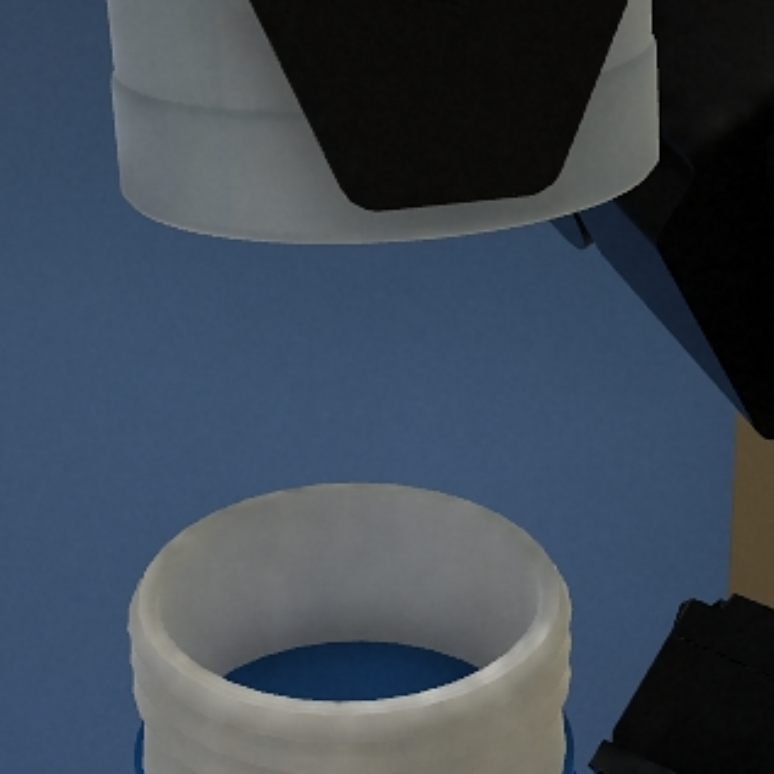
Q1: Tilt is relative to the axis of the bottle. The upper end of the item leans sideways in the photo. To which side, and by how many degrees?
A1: Left, 2°
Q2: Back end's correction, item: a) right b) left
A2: a
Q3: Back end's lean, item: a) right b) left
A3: b
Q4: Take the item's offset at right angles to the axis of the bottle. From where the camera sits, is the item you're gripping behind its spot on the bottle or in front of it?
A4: Behind
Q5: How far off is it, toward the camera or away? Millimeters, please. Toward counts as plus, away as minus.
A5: -9 mm
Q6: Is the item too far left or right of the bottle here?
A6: right
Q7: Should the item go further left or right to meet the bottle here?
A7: left
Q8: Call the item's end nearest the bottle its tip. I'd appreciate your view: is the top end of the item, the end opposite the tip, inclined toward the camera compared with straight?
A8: No
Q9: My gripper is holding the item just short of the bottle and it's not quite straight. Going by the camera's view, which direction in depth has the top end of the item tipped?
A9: Away from the camera
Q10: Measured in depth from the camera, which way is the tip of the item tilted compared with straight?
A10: Toward the camera
